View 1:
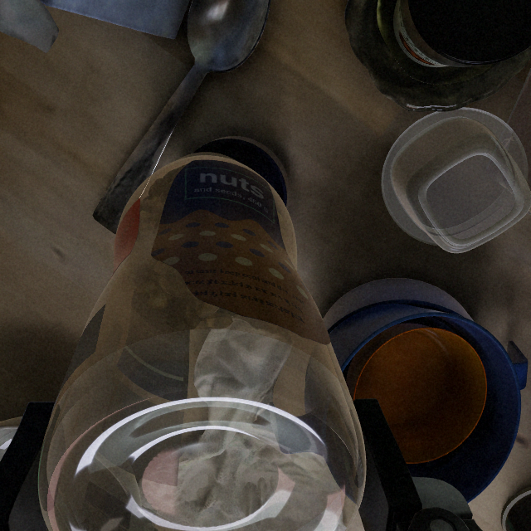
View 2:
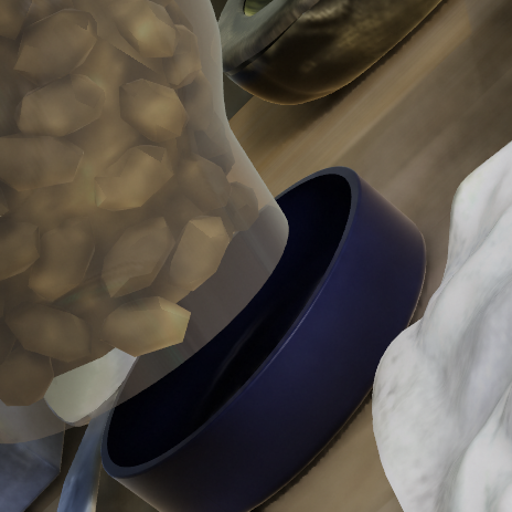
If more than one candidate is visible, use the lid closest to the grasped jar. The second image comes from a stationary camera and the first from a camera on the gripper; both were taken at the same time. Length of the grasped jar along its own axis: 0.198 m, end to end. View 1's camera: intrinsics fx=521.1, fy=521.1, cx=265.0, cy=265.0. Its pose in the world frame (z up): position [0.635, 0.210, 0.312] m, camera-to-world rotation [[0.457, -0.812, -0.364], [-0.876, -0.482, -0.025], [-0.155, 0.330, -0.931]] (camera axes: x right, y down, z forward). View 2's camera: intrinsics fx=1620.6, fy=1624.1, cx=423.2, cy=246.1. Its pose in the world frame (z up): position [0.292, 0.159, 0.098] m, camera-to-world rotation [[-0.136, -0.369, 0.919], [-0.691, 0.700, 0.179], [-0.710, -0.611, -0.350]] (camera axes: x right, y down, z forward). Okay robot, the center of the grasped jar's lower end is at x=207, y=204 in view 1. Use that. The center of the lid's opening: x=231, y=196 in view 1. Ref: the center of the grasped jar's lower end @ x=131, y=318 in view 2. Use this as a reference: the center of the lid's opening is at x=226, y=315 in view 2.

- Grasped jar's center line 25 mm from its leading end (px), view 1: x=207, y=221
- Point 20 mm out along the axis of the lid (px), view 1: x=223, y=203
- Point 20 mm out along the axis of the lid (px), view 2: x=136, y=243
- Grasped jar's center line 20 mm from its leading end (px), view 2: x=61, y=222
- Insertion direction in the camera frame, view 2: [0.71, 0.61, 0.35]
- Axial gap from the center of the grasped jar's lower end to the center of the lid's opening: 13.7 mm
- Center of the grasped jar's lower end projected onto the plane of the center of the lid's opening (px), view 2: x=194, y=367
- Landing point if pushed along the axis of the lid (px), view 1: x=213, y=199
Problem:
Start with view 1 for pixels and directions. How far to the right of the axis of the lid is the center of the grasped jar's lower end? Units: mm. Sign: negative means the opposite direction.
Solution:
-10.8
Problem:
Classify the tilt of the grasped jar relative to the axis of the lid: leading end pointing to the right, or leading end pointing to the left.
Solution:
Left
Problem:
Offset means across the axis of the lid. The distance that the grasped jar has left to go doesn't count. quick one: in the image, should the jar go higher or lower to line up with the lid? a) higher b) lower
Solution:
a
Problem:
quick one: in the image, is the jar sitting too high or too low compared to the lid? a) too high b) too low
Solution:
b
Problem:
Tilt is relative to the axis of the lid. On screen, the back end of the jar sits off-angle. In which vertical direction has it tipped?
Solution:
Down
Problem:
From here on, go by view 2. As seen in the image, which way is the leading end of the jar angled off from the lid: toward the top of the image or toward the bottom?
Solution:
bottom
